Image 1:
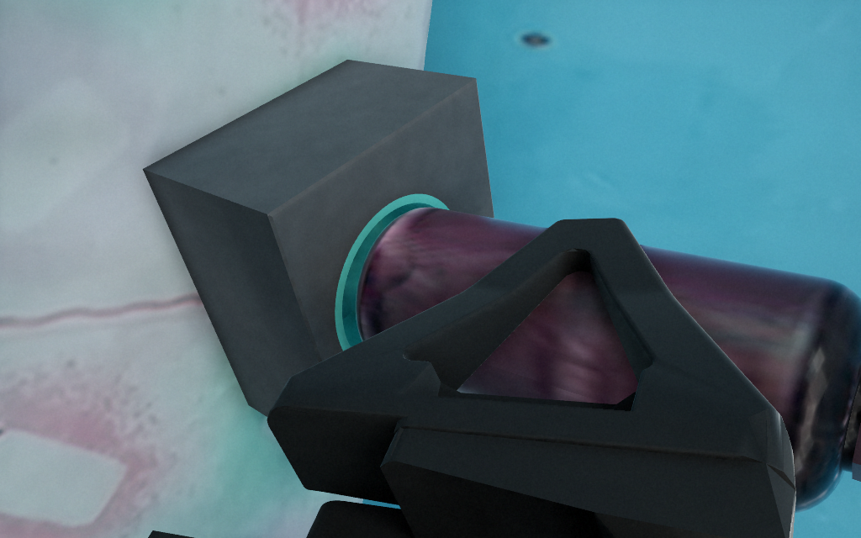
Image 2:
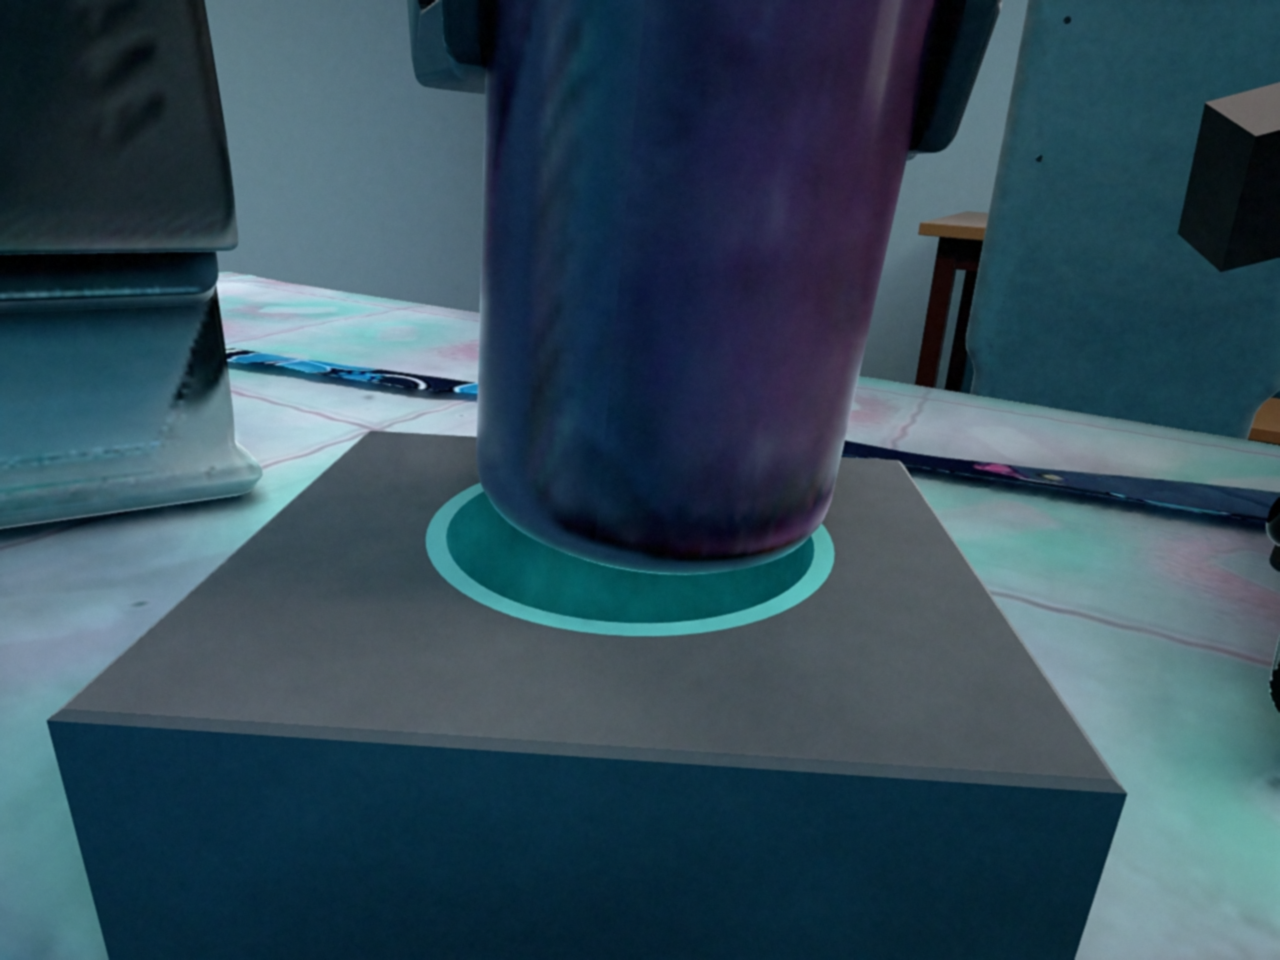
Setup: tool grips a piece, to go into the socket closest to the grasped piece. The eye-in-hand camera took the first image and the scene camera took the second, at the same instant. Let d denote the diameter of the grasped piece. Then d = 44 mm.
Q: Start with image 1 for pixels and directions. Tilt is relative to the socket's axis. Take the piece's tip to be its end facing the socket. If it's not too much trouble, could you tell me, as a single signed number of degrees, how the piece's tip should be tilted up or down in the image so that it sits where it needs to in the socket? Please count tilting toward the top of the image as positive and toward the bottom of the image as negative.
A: +5°
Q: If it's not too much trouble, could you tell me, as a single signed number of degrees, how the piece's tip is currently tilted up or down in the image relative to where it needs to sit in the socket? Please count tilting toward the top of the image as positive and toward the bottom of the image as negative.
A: -5°
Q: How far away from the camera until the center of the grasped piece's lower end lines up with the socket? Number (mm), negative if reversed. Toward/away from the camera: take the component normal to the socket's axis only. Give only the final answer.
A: +3.1
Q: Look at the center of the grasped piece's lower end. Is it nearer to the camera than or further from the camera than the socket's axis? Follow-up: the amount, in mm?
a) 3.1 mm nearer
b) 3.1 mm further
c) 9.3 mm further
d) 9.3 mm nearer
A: a
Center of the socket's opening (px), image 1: [404, 285]
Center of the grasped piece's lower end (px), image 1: [406, 287]
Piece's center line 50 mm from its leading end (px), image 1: [576, 333]
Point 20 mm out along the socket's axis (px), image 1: [462, 307]
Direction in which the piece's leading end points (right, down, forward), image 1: [-0.78, -0.19, 0.59]
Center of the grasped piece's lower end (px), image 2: [650, 498]
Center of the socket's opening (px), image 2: [631, 528]
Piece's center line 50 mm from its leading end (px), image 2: [703, 63]
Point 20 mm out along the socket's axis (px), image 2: [637, 374]
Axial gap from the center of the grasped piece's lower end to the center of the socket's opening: 3.4 mm
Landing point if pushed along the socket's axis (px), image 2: [649, 522]
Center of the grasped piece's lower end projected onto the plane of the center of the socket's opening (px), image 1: [397, 283]
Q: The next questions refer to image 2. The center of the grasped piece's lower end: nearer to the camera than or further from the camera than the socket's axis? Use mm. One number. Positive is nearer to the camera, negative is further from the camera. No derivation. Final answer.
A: -2.2
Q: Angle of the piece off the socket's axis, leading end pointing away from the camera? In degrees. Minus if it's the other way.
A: +3
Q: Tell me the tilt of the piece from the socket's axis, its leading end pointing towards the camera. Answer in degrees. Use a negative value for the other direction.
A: -3
